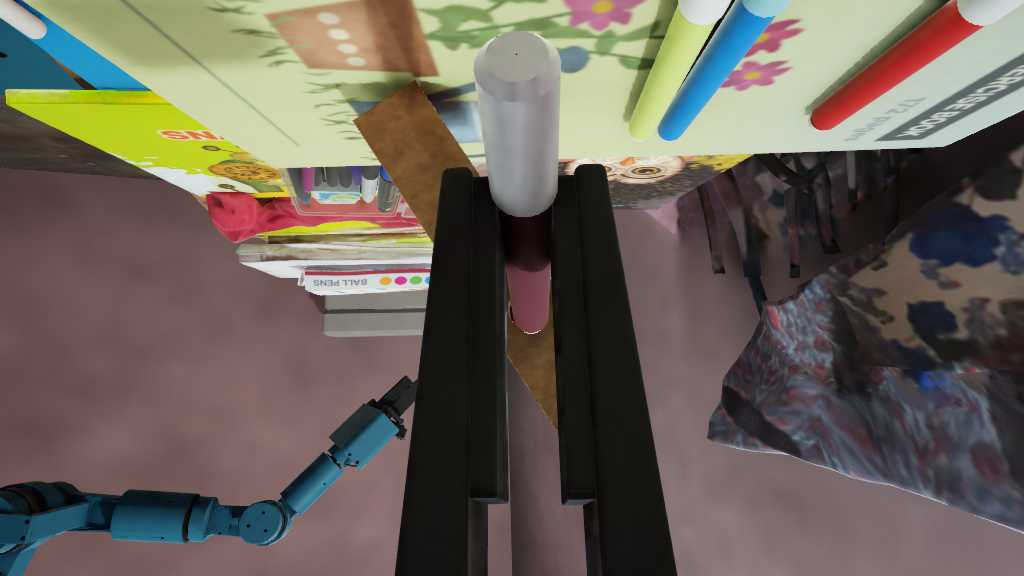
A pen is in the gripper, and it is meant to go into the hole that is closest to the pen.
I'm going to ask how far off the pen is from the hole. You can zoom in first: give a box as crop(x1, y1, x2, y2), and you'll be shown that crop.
crop(470, 250, 600, 380)
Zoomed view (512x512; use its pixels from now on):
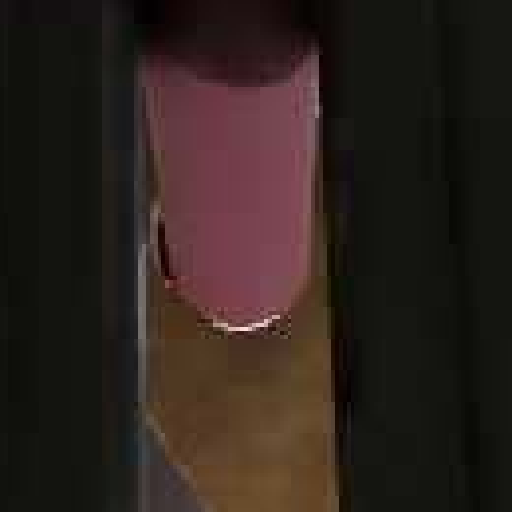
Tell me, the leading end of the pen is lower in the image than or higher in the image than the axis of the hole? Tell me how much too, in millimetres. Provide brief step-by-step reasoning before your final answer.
Leading end at (241, 284), hole at (224, 231)
Gap along the axis ≈ 2.2 mm
Pushed straight in, it lands at (241, 285)
Its miss has a component of 54.8 px toward the bottom of the picture
Scale that way ≈ 16.47 px/mm
Offset = 54.8 / 16.47 = 3.3 mm
So: Lower, 3.3 mm
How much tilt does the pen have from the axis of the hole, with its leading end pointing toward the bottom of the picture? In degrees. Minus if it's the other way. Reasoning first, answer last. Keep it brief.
Leading end at (241, 284)
30 mm back along its center line: (231, 101)
If it were straight, that would be at (242, 264)
The difference has a component of 165.3 px toward the top of the picture
At about 21.37 px/mm, that's 165.3 / 21.37 = 7.7 mm
Its tail end leans asin(7.7 / 30) = 15° that way, so its leading end points toward the bottom of the picture
So: 15
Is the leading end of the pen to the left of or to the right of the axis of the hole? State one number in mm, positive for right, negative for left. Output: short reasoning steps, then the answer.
Leading end at (241, 284), hole at (224, 231)
Gap along the axis ≈ 2.2 mm
Pushed straight in, it lands at (241, 285)
Its miss has a component of 17.1 px right
Scale that way ≈ 16.47 px/mm
Offset = 17.1 / 16.47 = 1.0 mm
So: 1.0
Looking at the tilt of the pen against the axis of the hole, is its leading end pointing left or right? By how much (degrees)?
Right, 1 degree
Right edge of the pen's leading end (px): (295, 284)
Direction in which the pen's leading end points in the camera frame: [0.05, 0.35, 0.94]
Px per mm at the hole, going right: 16.4
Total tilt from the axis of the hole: 15 degrees
